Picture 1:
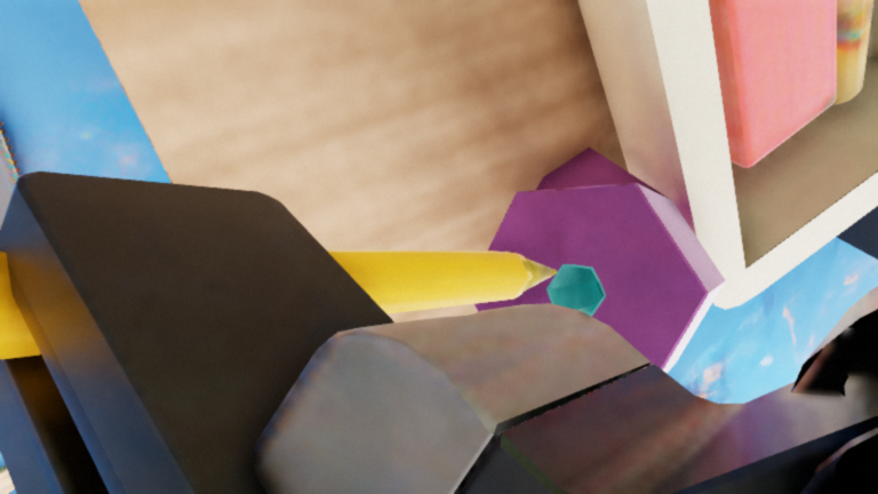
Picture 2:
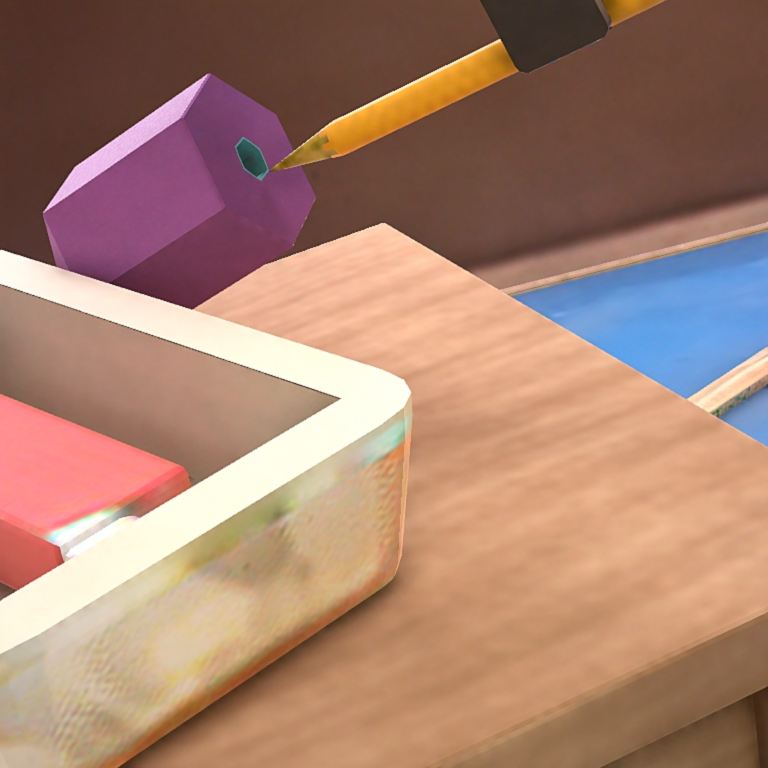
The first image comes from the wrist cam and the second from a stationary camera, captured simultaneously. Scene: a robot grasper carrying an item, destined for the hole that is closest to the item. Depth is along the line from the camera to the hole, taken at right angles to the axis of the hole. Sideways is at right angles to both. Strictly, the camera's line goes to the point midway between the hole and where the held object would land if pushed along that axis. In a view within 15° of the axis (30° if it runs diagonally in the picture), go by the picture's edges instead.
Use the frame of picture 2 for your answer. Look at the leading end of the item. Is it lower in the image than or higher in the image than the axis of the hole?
Lower
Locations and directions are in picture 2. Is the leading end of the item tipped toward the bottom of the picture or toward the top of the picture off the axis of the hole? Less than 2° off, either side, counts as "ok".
Up
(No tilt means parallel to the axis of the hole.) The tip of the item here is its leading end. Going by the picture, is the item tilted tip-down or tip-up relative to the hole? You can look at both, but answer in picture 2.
tip-up
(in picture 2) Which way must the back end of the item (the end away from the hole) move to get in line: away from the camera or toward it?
Toward it
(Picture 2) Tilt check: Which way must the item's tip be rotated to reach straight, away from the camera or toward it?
The tip must be rotated 6° away from the camera.
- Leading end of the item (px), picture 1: (556, 271)
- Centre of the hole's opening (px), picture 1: (575, 292)
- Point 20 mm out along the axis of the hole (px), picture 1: (540, 300)
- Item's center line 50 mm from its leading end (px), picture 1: (371, 281)
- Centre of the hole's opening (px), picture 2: (251, 158)
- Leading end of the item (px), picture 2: (270, 171)
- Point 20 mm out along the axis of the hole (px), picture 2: (315, 116)
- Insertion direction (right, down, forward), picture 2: [-0.76, 0.42, 0.50]
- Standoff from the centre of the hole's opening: 2.7 mm
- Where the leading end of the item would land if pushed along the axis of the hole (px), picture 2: (261, 176)
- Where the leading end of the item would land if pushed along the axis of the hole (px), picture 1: (561, 271)
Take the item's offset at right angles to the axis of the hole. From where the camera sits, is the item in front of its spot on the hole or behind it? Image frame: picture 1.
behind
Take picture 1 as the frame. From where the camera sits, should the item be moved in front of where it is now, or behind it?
in front
